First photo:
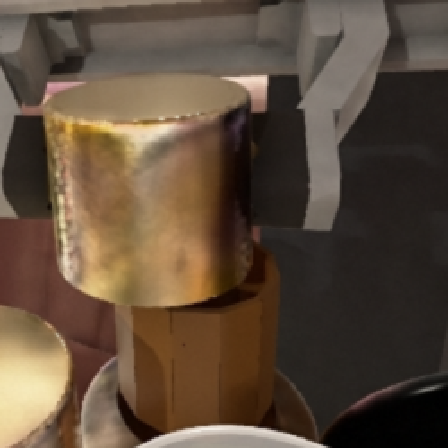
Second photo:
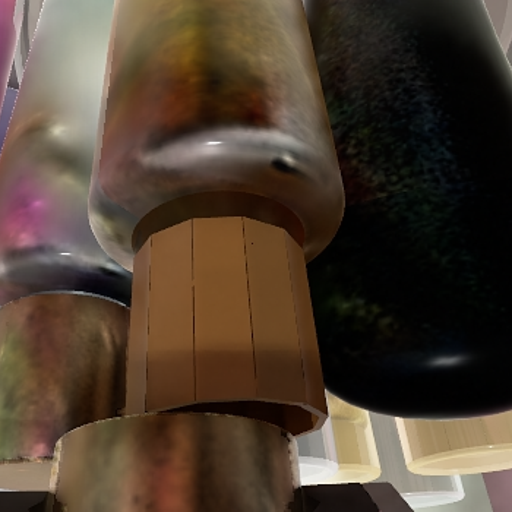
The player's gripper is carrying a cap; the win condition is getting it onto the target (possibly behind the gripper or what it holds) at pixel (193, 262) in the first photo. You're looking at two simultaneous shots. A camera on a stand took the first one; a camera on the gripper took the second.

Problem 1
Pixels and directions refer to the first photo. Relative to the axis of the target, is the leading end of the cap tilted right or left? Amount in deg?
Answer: 1 degree right
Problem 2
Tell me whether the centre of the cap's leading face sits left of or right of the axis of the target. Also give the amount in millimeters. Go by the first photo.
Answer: 8.5 mm left
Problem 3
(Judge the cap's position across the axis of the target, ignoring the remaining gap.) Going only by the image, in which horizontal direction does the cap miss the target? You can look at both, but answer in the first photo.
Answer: Leftward
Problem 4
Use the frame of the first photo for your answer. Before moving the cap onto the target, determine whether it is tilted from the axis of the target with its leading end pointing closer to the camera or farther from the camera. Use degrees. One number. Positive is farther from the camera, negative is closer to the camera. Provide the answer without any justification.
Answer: -3
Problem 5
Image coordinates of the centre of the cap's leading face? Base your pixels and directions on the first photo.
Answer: [151, 253]
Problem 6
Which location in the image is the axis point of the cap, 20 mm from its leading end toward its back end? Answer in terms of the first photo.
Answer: [147, 165]
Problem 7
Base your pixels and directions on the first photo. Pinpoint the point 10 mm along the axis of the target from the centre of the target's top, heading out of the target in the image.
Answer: [193, 221]
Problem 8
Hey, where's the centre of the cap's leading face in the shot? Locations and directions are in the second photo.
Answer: [178, 449]
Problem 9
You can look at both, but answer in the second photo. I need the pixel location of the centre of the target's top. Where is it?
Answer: [227, 428]
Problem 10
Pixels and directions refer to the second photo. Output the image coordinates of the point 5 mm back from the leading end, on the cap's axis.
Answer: [177, 481]
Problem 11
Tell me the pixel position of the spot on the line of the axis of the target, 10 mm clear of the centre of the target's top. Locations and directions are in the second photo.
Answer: [231, 492]
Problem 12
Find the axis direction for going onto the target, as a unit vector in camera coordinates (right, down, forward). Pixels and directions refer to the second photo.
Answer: [-0.05, -0.84, 0.54]
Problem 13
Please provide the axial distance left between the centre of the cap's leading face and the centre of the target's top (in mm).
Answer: 2.7
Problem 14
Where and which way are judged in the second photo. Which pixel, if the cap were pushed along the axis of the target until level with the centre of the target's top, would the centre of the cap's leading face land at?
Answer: [178, 433]
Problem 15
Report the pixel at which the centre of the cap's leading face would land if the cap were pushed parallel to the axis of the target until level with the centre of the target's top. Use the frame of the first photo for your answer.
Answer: [152, 264]
